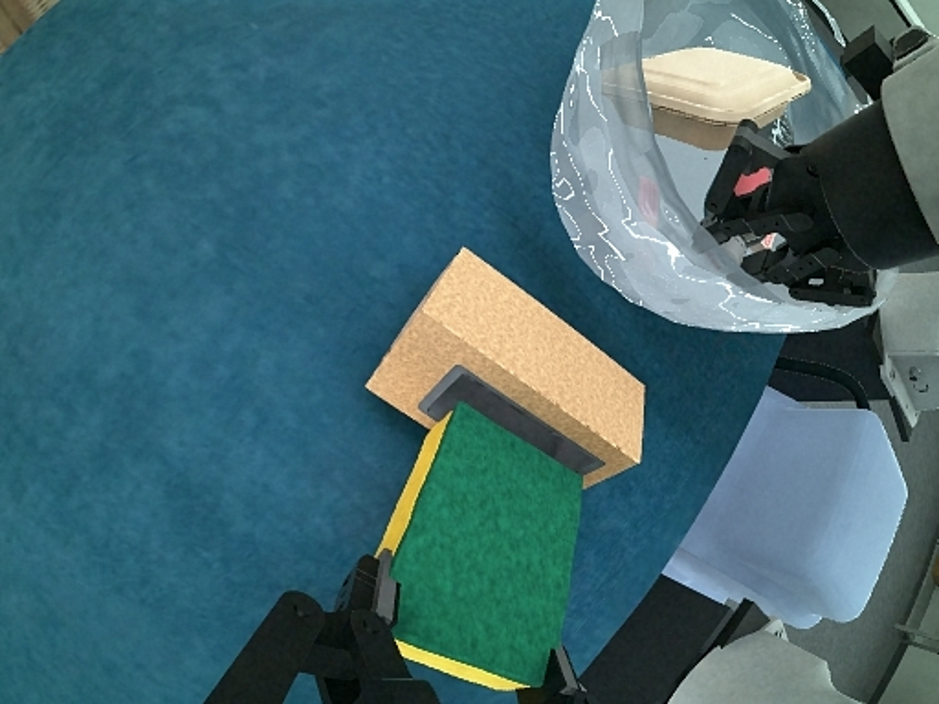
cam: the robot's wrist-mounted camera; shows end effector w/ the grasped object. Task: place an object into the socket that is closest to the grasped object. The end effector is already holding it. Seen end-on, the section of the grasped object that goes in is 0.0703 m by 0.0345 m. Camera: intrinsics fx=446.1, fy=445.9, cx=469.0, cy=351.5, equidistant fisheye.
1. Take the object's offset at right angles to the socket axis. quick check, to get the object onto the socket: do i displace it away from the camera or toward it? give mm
toward the camera, 11.6 mm

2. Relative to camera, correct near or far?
Near

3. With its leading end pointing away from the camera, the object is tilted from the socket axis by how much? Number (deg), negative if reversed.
5

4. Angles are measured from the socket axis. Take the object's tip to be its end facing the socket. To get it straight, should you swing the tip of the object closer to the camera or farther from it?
closer

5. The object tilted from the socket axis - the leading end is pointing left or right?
left

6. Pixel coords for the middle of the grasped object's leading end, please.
(504, 455)

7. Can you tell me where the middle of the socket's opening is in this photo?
(509, 436)

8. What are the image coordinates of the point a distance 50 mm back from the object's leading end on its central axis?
(478, 549)

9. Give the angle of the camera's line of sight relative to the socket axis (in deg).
54°

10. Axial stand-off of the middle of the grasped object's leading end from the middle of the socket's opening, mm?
2.7 mm

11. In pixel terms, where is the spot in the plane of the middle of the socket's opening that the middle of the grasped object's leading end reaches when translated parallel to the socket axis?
(506, 450)
